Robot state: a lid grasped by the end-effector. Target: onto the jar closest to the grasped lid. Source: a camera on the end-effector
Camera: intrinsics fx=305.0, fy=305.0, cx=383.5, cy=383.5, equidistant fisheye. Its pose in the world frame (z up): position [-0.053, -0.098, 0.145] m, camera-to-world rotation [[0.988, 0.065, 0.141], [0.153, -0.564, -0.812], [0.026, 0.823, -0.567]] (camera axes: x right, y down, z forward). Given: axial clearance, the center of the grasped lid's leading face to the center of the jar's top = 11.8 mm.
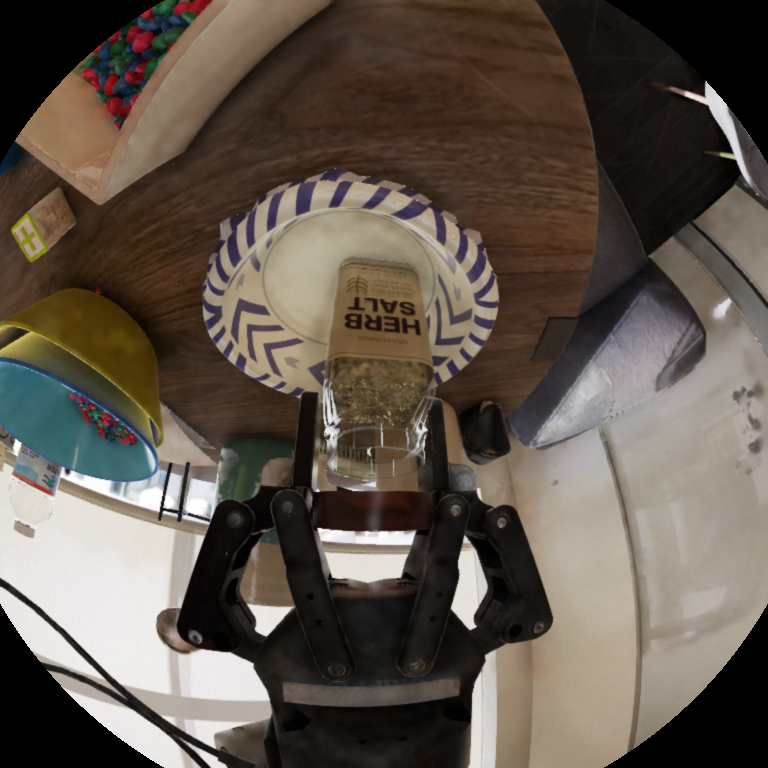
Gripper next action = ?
Tilt the lid's back end 10° nearer to the camera, pivoting on its leading end. Move the lid 2 mm to the right and 1 mm further from the camera. Then guide it straight on.
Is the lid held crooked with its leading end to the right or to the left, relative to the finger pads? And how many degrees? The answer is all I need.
0°
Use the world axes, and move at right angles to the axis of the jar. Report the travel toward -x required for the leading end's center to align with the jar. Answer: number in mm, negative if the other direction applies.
-2
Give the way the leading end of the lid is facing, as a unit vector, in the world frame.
[-0.01, 0.18, -0.98]
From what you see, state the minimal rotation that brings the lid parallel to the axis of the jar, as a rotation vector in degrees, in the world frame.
[-10, 0, 0]
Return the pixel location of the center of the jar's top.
(376, 465)
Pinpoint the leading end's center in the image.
(372, 494)
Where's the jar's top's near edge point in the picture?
(376, 445)
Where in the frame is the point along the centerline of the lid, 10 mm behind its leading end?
(372, 522)
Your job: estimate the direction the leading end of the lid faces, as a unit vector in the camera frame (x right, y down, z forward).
[0.00, -0.91, 0.41]
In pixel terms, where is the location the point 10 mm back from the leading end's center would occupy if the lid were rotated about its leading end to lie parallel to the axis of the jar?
(372, 521)
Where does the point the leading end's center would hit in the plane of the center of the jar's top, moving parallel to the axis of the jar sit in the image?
(371, 464)
